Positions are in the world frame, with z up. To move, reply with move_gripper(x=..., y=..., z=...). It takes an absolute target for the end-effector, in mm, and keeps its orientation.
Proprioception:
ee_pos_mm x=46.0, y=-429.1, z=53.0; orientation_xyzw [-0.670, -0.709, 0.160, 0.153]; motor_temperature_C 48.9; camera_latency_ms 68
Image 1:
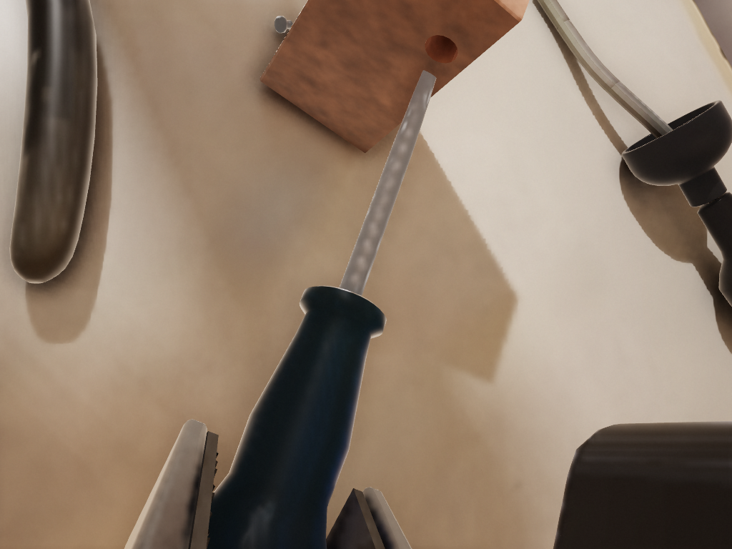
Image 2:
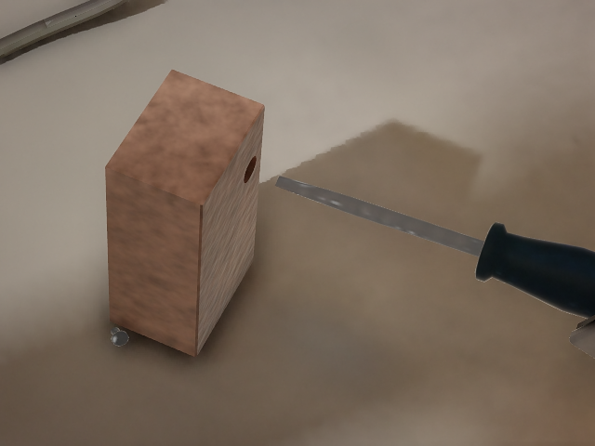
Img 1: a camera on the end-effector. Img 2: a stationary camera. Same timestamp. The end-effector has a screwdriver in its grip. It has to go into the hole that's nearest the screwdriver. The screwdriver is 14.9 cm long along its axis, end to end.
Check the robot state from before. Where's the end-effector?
x=46.0, y=-429.1, z=53.0

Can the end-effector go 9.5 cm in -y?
move_gripper(x=46.0, y=-524.1, z=53.0)
